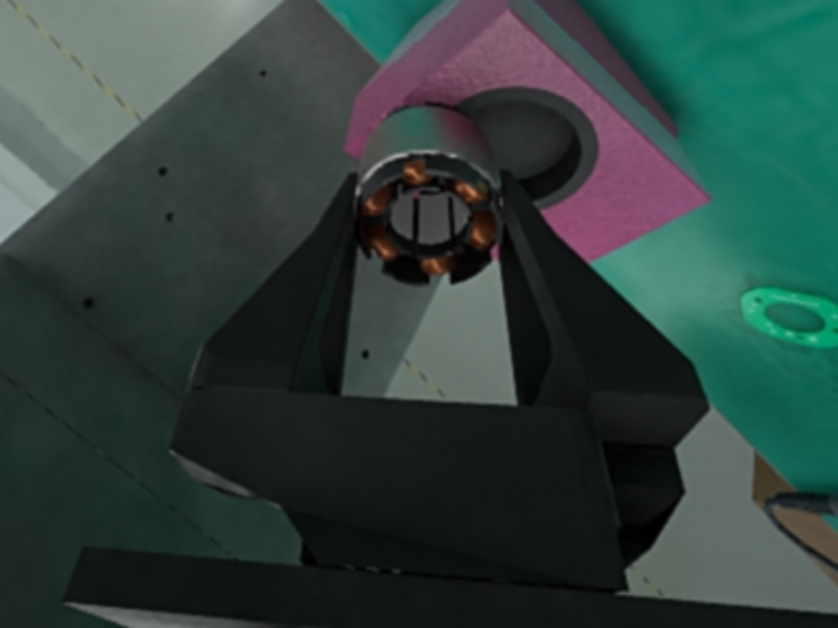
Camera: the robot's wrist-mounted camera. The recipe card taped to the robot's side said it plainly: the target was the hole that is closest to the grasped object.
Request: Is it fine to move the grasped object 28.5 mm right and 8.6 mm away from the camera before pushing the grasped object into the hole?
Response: No. Swing the grasped object's tail end 9° away from the camera, pivoting on its leading end. Then make that move, and guide it straight in.
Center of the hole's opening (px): [510, 156]
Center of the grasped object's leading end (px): [427, 153]
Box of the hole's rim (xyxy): [442, 100, 581, 204]
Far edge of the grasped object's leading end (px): [433, 202]
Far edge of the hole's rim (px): [511, 205]
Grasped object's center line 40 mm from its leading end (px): [427, 229]
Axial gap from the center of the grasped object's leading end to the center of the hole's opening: 6.7 mm
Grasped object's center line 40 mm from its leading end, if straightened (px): [425, 246]
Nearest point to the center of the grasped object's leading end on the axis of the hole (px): [512, 168]
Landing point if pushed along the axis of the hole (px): [428, 141]
